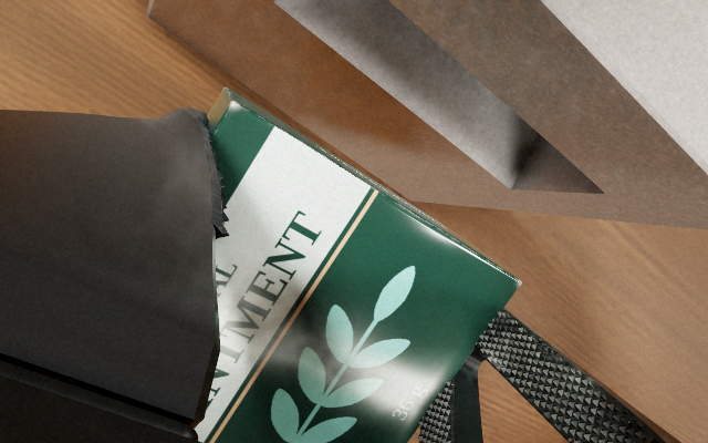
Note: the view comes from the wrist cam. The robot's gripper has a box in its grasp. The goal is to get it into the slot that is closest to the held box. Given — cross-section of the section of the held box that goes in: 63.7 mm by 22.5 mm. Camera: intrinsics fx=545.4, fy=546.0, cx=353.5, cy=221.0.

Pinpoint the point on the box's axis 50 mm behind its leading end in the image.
(242, 397)
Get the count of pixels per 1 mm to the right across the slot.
5.2
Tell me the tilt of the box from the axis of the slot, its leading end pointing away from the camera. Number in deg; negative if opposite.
-15
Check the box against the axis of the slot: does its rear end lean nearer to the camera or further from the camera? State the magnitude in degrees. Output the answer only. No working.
Further, 15 deg
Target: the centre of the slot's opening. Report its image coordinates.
(442, 98)
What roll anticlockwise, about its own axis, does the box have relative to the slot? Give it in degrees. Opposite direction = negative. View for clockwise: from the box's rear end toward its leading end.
0
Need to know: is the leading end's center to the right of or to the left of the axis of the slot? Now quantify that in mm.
Left, 3 mm
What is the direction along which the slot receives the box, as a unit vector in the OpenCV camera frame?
[0.48, -0.87, 0.14]
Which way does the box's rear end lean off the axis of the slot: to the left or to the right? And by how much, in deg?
Left, 4 deg
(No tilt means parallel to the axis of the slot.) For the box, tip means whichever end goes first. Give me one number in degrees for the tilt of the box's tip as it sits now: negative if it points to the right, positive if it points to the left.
-4°
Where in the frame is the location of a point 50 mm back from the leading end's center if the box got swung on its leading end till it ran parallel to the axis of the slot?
(243, 431)
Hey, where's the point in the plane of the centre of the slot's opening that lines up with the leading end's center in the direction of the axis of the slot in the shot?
(429, 92)
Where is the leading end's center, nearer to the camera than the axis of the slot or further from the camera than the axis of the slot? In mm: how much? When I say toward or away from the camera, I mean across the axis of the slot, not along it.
0 mm
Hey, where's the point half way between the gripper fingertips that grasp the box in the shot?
(328, 241)
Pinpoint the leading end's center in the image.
(379, 183)
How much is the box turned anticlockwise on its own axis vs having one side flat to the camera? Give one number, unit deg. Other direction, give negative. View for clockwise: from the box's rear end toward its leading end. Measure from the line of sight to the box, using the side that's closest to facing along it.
-24
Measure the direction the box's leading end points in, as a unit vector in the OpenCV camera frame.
[0.54, -0.83, -0.12]
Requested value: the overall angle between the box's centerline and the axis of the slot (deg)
16 deg
